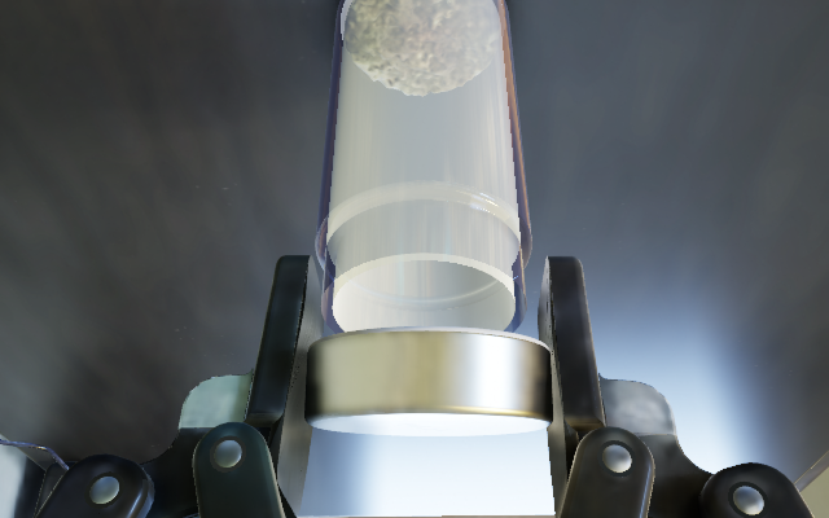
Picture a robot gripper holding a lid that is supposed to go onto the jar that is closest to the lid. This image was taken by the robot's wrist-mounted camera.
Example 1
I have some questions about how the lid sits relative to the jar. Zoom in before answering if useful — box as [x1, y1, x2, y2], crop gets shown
[270, 98, 690, 518]
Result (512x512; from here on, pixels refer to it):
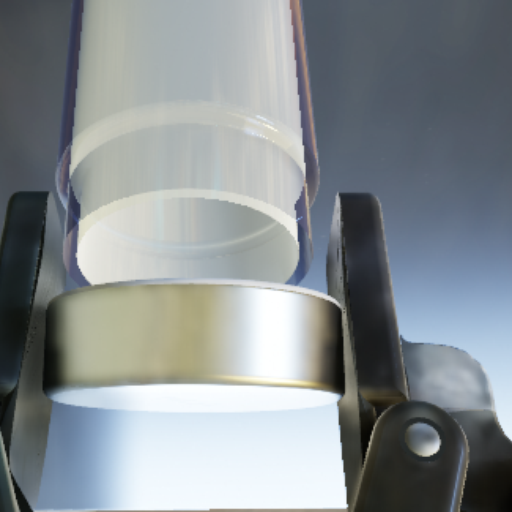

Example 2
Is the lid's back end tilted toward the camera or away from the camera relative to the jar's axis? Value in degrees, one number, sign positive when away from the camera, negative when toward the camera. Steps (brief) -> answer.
If it were straight, the lid would be seen about 62° from end-on
It's seen about 79° from end-on
Its back end leans 79 - 62 = 17° away from the camera, so its leading end points toward the camera
Final answer: 17

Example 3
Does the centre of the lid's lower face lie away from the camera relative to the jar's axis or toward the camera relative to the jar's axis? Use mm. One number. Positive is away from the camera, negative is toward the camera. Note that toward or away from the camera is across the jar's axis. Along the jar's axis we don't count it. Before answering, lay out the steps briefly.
Leading end at (193, 308), jar at (187, 198)
Gap along the axis ≈ 20.8 mm
Pushed straight on, it lands at (192, 196)
Its miss has a component of 1.1 px toward the camera
Scale that way ≈ 3.44 px/mm
Offset = 1.1 / 3.44 = 0.3 mm
Final answer: -0.3
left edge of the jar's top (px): (59, 198)
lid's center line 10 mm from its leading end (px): (193, 375)
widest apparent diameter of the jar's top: 255 px
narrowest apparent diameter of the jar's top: 145 px
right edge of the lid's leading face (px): (340, 309)
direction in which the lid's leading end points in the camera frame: [0.01, -0.95, 0.30]
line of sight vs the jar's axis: 55°
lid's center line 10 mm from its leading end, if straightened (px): (194, 369)
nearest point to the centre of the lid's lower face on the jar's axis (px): (188, 309)
